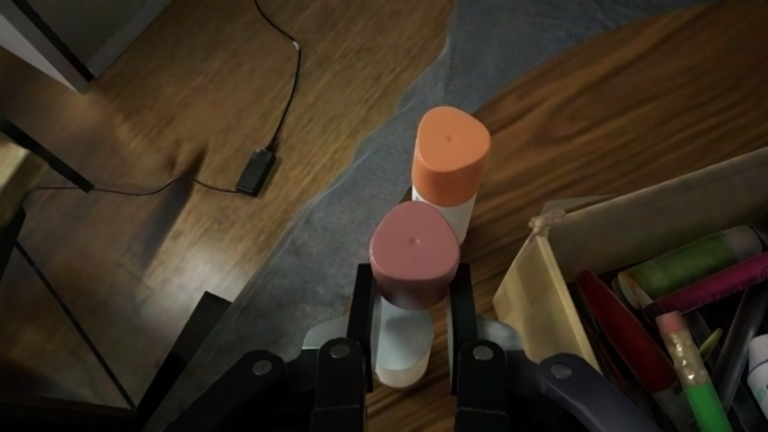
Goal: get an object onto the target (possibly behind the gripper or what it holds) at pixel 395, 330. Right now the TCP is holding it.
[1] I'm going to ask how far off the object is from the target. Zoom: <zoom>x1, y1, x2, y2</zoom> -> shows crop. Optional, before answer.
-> <zoom>270, 150, 540, 420</zoom>
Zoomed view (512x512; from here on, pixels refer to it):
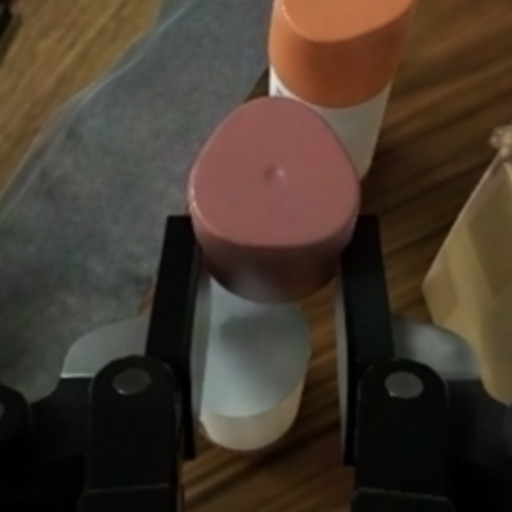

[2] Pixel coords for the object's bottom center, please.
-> (272, 229)

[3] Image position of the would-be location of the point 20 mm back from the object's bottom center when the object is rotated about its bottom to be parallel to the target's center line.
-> (273, 194)

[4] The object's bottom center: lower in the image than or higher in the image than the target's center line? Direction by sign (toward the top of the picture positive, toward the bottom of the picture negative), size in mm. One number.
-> 16.7

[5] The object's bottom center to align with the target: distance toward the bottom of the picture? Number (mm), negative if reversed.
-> 16.7

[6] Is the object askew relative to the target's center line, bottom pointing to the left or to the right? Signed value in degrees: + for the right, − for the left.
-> 0

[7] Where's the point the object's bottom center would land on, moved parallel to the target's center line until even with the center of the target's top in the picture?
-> (272, 255)

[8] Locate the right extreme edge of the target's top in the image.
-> (311, 342)

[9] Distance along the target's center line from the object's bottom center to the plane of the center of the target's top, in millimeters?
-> Hard to tell from nearly end-on: probably 11 to 33 mm. A look from the side would settle it.

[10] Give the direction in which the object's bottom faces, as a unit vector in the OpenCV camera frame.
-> [0.04, 0.44, 0.90]

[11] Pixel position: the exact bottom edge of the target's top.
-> (239, 417)

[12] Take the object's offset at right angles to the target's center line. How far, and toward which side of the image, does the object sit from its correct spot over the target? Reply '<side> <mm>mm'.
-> right 6.6mm

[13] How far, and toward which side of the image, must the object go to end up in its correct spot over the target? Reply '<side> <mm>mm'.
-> left 6.6mm

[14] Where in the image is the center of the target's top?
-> (238, 343)

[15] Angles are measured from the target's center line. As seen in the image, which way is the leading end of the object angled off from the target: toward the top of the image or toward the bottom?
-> bottom

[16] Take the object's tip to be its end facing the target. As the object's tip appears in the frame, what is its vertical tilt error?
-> Tip tilted down
